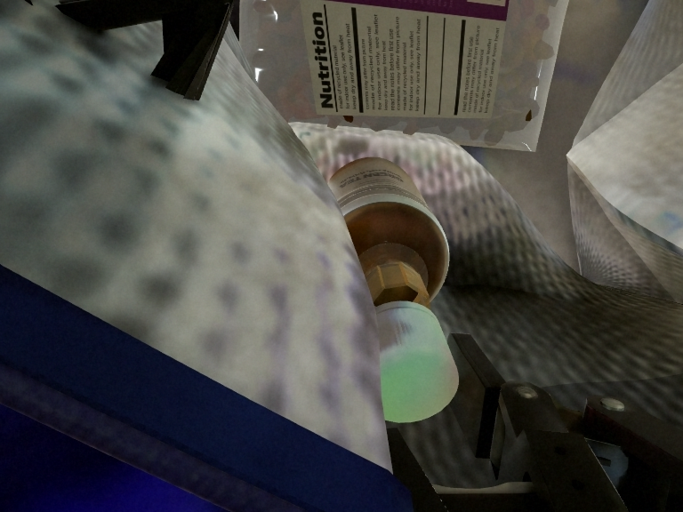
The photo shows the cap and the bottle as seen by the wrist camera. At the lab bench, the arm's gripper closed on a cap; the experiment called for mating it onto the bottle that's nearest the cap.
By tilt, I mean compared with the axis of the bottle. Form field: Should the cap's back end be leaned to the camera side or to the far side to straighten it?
The back end should be leaned 12° to the camera side.
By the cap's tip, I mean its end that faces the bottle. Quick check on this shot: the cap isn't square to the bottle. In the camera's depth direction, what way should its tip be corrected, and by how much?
Away from the camera, 12°
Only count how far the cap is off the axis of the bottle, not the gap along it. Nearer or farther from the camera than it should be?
nearer
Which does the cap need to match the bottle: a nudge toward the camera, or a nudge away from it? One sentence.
It needs a nudge away from the camera.
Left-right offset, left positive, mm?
3.3 mm
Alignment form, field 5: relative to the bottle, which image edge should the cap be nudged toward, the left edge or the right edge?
Right edge
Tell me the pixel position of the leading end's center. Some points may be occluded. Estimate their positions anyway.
(395, 337)
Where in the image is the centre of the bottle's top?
(398, 312)
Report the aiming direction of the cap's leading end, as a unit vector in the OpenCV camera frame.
[-0.04, -0.53, 0.85]
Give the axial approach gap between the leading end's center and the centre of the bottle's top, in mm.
23.2 mm
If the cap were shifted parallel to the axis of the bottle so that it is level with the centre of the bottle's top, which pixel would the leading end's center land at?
(388, 306)
